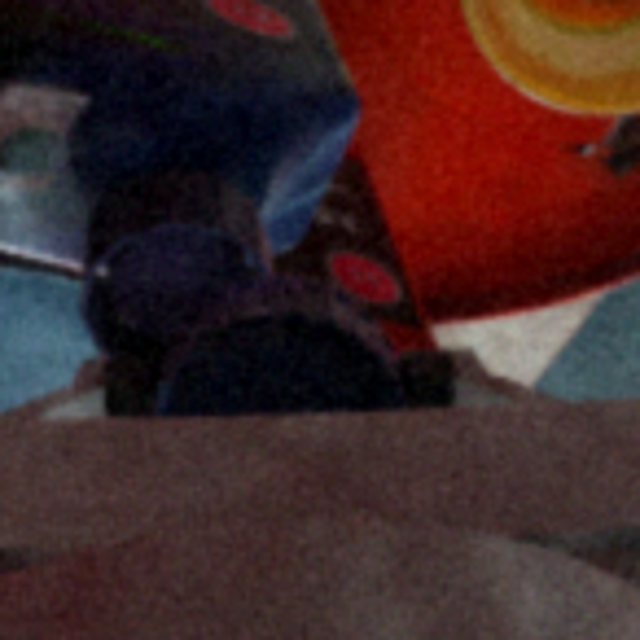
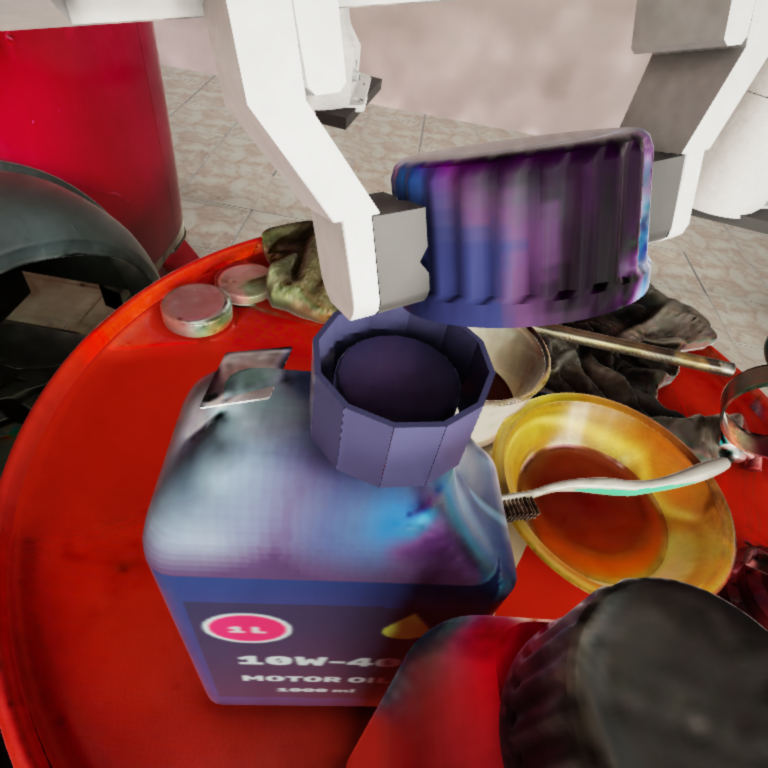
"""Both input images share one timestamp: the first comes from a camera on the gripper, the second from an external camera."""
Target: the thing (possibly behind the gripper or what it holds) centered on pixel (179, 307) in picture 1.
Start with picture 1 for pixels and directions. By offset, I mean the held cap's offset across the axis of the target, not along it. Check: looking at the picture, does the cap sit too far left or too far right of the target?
Too far right
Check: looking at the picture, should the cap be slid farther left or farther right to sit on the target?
Farther left
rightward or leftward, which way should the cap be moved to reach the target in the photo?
leftward
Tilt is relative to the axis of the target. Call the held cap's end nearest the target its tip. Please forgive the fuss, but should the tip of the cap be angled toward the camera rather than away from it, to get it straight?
Yes
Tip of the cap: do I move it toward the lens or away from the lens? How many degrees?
Toward the lens, 25°
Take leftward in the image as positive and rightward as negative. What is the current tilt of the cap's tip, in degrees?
-4°
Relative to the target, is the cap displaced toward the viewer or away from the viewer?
Away from the viewer
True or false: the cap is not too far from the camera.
False
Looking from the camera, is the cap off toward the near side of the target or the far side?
Far side
